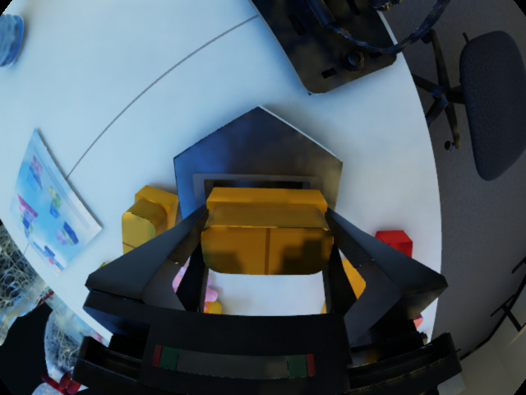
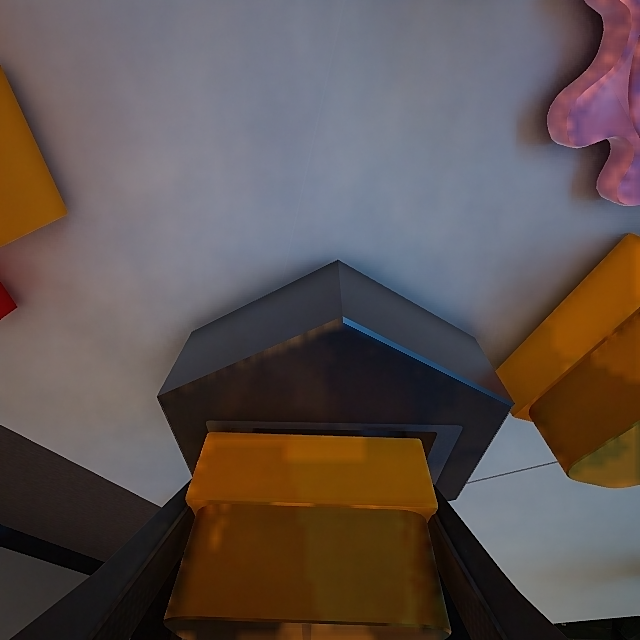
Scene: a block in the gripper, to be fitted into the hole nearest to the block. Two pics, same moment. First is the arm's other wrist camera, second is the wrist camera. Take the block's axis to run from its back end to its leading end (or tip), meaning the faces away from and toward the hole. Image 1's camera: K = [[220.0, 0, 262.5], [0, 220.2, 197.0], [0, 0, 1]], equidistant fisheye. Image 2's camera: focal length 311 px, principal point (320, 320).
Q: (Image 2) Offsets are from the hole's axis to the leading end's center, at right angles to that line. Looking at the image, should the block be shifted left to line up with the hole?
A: No
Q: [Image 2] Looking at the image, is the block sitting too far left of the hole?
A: Yes
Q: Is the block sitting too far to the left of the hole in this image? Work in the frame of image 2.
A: Yes
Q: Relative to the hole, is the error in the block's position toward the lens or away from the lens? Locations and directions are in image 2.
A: Toward the lens
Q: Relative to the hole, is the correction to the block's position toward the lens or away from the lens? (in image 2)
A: Away from the lens
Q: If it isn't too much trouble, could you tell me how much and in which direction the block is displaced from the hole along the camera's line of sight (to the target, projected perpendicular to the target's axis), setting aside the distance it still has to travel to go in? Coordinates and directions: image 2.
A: 3.1 mm toward the camera
